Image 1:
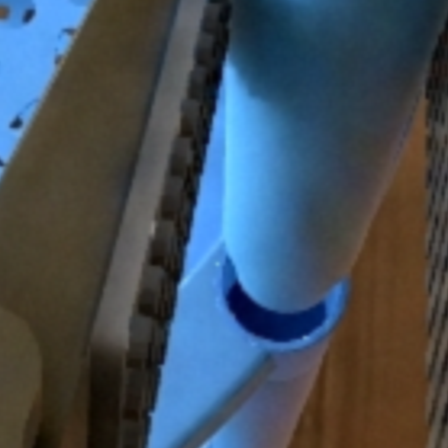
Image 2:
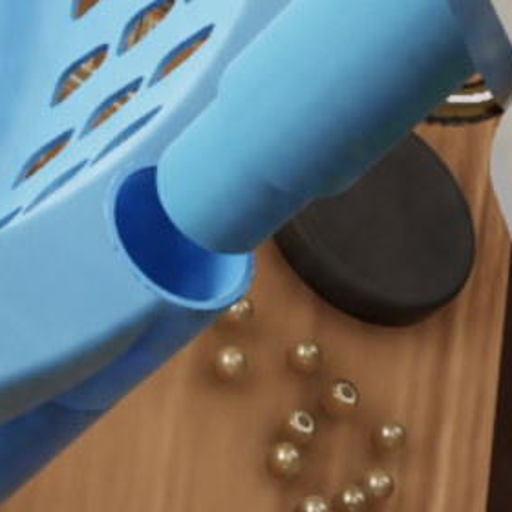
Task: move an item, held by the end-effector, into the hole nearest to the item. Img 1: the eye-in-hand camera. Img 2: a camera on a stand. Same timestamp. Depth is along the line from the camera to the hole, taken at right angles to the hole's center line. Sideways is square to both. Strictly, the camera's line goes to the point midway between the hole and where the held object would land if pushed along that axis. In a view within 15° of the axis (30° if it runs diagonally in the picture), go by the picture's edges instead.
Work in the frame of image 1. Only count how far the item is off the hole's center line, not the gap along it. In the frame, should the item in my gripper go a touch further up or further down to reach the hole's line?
down
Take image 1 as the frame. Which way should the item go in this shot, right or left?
It should go left.
